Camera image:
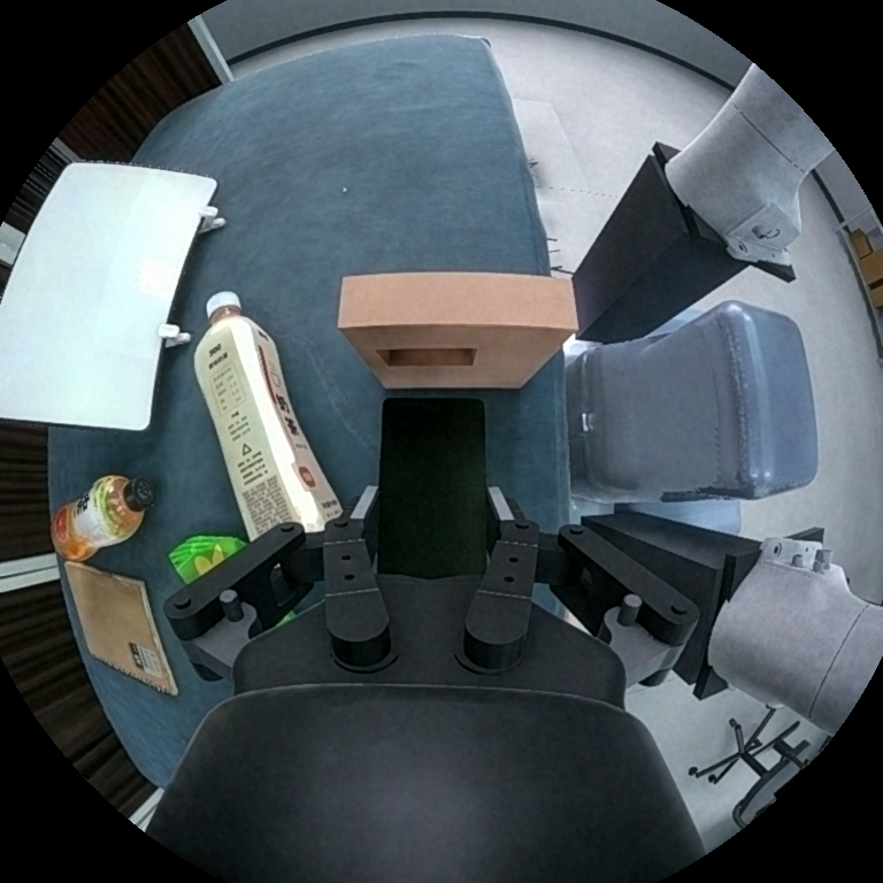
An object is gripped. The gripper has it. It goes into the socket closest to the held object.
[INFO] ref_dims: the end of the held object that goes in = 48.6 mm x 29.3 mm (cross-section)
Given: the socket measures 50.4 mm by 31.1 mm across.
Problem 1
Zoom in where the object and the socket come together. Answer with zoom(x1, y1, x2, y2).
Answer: zoom(210, 270, 590, 650)
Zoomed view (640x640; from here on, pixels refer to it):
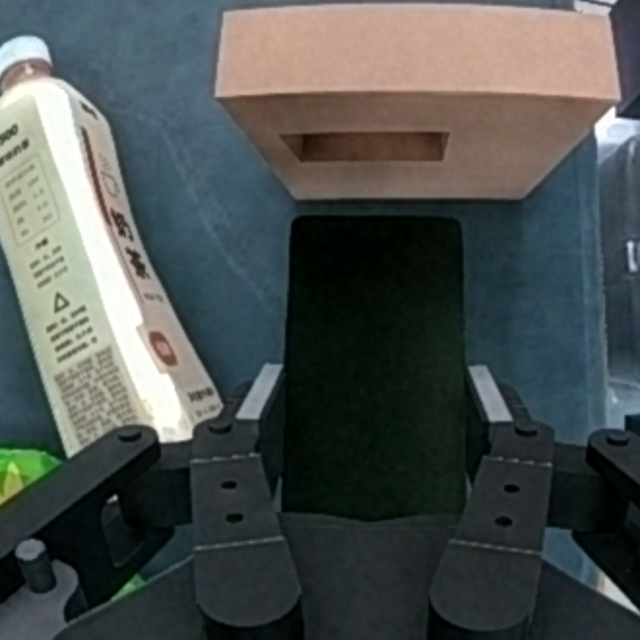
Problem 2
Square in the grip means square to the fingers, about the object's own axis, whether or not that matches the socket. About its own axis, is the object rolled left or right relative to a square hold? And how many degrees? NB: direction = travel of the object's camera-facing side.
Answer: right, 2°
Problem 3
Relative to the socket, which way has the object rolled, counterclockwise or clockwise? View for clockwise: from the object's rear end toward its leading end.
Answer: clockwise
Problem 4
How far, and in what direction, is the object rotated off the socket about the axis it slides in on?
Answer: 3 degrees clockwise
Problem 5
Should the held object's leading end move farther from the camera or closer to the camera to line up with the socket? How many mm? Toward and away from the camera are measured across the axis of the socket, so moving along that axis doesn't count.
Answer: farther, 1.9 mm
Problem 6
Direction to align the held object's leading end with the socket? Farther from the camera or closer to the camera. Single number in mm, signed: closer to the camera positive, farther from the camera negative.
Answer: -1.9
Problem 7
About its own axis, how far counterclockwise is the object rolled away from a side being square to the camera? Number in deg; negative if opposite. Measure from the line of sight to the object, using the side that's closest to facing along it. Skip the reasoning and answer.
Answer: -1
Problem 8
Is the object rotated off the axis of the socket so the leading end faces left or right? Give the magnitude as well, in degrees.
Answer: right, 1°
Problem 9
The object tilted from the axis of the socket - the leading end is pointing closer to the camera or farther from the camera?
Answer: farther
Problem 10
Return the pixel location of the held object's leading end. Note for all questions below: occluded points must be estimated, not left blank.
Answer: (376, 231)
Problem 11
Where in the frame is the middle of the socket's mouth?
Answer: (366, 147)
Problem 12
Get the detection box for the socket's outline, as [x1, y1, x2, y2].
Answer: [278, 131, 451, 162]
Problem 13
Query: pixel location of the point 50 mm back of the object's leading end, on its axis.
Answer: (373, 398)
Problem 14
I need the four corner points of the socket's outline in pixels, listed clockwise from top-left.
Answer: (278, 133), (451, 131), (442, 161), (295, 162)
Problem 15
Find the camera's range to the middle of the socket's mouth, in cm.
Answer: 18.1 cm
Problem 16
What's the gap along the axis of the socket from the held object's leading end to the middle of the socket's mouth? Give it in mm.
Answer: 27.3 mm
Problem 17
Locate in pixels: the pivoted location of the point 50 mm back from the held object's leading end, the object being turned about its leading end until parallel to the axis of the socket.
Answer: (376, 397)
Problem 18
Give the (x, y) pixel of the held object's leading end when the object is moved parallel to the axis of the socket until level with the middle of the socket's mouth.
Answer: (376, 145)
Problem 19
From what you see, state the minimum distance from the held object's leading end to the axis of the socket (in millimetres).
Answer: 3.7 mm
